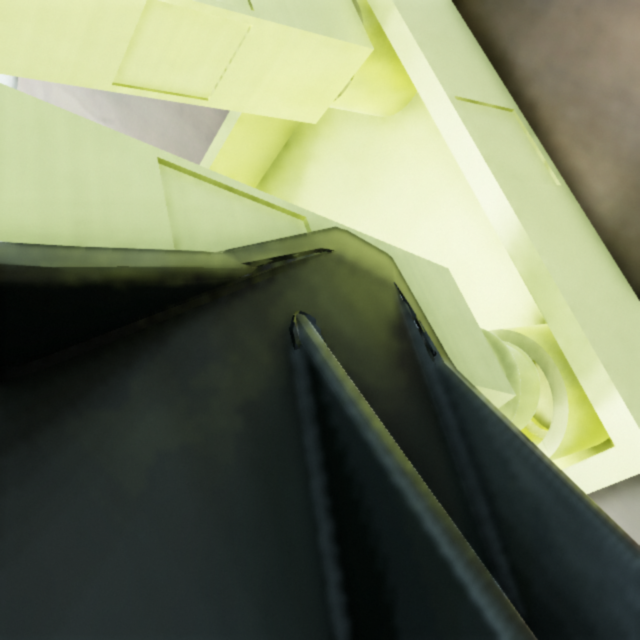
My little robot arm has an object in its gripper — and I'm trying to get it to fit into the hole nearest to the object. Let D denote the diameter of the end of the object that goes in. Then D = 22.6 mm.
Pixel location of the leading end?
(500, 391)
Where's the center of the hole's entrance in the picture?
(503, 399)
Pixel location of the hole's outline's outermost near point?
(550, 389)
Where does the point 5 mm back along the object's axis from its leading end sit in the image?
(486, 387)
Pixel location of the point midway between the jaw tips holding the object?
(257, 297)
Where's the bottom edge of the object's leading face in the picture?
(505, 438)
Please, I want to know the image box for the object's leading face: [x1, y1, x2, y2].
[461, 344, 542, 439]
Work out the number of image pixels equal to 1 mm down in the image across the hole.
4.5
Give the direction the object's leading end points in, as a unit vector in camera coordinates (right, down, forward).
[0.76, 0.21, 0.62]
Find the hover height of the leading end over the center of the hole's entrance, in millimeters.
5.4 mm
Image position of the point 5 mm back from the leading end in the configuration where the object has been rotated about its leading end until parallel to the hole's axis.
(485, 394)
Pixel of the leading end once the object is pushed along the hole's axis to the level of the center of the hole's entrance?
(515, 387)
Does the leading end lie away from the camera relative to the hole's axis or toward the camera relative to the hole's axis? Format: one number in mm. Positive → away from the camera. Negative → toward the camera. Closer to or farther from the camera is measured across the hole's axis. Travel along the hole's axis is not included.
-3.8
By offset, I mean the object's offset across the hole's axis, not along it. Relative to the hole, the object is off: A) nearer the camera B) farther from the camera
A
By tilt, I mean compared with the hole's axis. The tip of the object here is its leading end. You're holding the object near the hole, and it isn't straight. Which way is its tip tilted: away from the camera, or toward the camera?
away
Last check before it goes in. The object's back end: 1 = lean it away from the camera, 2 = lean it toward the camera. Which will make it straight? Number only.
1
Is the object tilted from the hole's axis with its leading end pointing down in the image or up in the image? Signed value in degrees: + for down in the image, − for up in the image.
14.8
